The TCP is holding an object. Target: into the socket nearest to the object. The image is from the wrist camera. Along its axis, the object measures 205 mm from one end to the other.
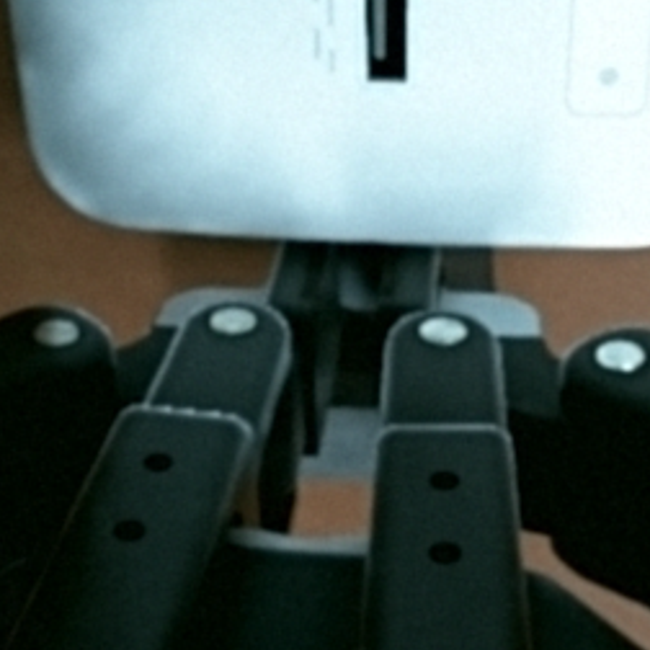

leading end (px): (367, 294)
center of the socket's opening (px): (371, 345)
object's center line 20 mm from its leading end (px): (365, 175)
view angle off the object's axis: 53 deg
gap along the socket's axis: 9.9 mm
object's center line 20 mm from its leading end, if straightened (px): (363, 181)
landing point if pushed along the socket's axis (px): (370, 344)

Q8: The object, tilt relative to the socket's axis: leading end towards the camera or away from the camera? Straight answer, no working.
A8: towards

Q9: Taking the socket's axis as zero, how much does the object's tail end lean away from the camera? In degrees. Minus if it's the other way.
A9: +4
